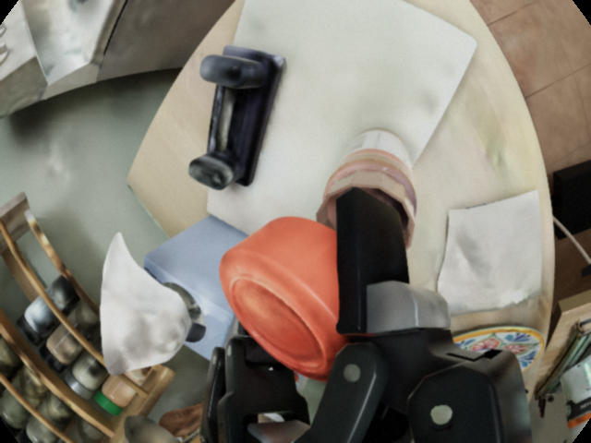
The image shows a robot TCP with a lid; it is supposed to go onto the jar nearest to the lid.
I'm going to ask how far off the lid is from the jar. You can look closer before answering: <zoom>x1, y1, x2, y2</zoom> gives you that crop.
<zoom>180, 160, 440, 420</zoom>
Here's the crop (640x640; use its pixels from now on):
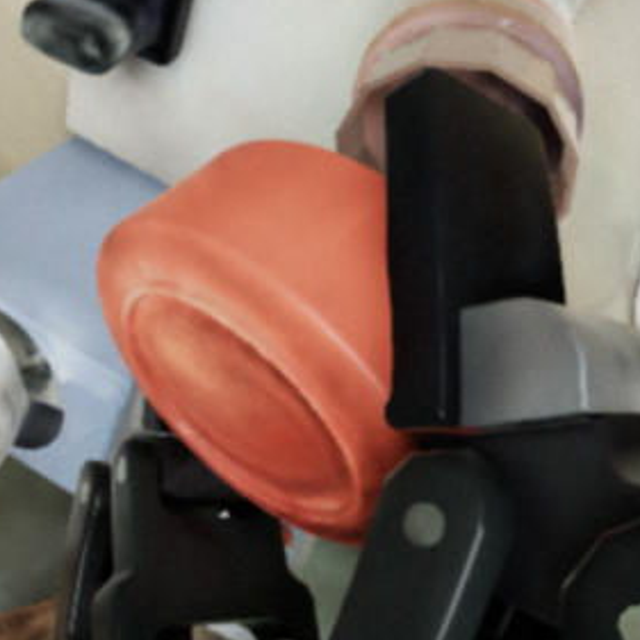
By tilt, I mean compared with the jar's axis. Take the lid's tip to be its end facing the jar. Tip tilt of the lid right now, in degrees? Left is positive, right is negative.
-17.7°
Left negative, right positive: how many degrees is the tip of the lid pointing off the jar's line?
17.7°
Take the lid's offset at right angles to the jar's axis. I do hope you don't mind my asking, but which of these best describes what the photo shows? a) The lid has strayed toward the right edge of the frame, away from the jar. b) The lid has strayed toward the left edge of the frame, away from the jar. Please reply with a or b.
b
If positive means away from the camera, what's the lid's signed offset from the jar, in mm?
-0.9 mm
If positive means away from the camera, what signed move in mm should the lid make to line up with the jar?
+0.9 mm
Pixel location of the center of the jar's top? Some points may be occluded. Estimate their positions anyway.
(453, 173)
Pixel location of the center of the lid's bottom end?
(329, 318)
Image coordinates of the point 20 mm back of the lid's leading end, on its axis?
(234, 411)
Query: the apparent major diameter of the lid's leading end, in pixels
390 px
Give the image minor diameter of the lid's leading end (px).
236 px
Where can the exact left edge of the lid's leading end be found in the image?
(188, 223)
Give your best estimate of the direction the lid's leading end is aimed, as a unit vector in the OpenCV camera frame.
[0.62, -0.42, 0.67]
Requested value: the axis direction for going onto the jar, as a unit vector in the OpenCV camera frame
[0.35, -0.54, 0.77]
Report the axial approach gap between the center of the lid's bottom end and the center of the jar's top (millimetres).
43.7 mm
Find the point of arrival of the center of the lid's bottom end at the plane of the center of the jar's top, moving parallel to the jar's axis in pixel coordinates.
(396, 151)
